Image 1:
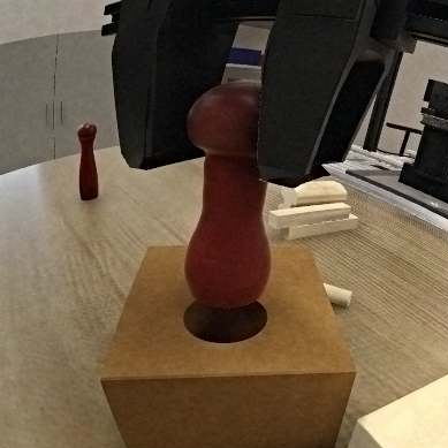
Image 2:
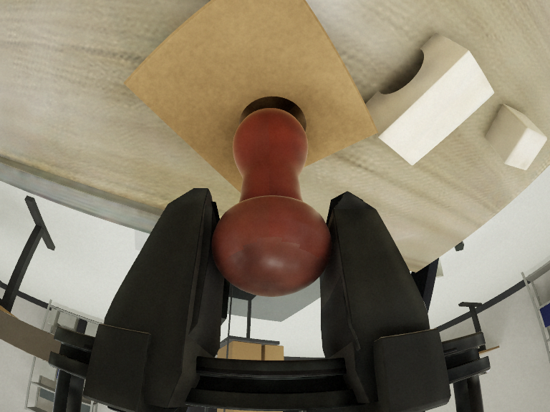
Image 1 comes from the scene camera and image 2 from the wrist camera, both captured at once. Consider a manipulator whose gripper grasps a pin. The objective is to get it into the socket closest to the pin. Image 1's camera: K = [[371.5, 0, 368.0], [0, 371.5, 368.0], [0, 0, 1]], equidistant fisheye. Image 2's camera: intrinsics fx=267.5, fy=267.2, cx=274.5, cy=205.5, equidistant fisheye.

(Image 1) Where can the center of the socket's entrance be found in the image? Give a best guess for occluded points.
(225, 315)

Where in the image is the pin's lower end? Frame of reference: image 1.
(226, 286)

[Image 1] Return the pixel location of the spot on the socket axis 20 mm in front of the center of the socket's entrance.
(226, 256)

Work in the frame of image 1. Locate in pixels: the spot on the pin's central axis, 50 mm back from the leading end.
(246, 112)

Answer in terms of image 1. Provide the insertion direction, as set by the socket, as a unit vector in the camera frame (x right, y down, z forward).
[-0.23, 0.72, 0.65]

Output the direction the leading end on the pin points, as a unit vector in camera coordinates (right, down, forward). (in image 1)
[-0.26, 0.72, 0.64]

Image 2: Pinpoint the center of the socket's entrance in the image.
(272, 126)

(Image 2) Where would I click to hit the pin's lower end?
(270, 135)

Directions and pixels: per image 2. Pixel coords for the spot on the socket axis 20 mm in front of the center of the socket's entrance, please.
(272, 157)

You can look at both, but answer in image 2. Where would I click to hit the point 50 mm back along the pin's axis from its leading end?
(271, 258)

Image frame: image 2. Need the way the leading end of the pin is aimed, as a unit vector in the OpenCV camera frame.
[-0.02, -0.74, 0.67]

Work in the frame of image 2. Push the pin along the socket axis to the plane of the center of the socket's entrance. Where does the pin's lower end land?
(270, 122)

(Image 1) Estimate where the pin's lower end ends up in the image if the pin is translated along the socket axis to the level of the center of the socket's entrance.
(226, 312)

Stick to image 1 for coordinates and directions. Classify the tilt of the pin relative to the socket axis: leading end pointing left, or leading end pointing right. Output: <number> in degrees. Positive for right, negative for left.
-1

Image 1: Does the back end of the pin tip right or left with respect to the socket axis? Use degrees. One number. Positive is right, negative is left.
1

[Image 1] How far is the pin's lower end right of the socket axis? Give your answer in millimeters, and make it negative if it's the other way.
0.3

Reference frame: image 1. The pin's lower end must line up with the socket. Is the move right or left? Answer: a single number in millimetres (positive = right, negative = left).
-0.3

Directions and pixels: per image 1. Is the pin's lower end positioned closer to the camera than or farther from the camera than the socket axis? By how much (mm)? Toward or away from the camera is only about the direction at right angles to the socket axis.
Farther, 1.9 mm
